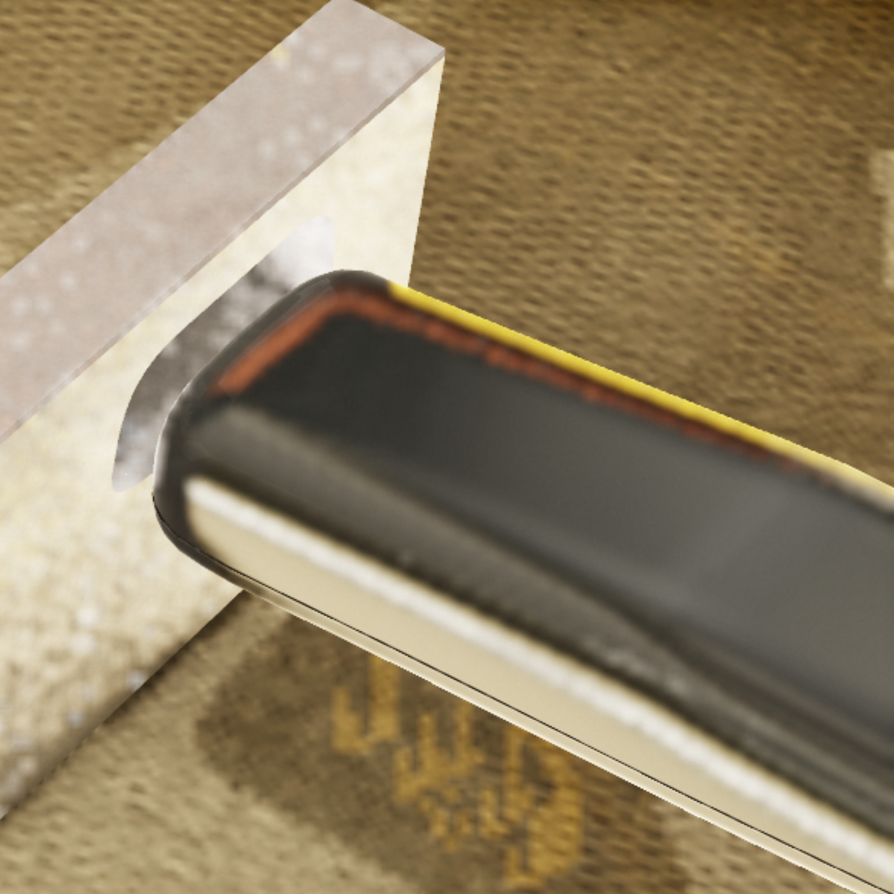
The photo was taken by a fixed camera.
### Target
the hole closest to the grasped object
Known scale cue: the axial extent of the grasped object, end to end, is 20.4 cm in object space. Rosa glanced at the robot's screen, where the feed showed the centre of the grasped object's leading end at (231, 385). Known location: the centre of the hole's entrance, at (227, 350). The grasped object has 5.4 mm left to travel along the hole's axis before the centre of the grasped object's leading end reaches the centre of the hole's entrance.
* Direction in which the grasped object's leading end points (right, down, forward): [-0.81, -0.38, 0.45]
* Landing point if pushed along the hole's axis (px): (194, 363)
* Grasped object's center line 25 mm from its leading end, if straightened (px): (410, 486)
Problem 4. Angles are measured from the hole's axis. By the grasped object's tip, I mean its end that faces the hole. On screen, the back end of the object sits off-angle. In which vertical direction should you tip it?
Down
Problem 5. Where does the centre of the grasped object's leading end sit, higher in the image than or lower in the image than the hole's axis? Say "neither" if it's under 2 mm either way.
Lower
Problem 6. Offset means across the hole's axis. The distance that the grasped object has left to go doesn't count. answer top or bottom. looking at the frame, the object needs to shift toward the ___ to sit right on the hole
top
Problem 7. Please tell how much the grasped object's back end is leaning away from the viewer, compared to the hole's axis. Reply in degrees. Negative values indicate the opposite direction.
-5
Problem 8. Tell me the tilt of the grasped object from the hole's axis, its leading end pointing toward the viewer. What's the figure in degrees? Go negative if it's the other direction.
-5
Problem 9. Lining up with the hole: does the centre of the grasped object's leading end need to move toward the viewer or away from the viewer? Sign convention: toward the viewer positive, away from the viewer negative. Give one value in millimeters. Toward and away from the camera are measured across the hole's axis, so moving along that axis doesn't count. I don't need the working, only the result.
-7.0
